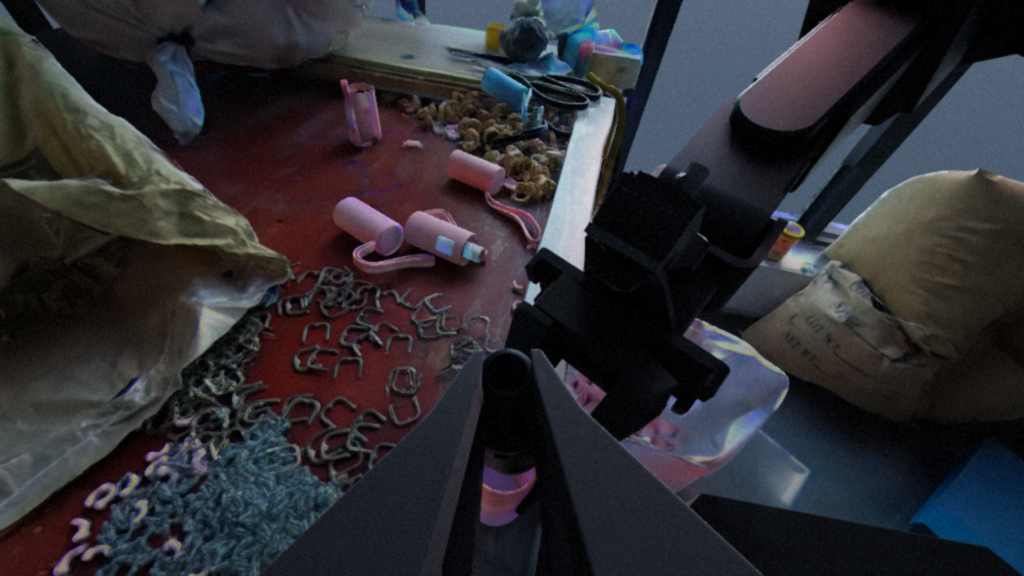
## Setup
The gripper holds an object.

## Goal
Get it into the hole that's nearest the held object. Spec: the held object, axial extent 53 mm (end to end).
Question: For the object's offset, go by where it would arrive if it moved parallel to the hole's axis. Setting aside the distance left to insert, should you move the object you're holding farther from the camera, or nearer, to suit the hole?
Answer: Farther
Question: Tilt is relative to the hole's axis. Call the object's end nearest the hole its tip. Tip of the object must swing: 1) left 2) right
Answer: 1
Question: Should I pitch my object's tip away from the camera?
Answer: No.
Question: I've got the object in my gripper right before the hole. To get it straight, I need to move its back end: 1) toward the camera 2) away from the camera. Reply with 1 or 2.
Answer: 2
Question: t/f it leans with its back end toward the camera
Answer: true
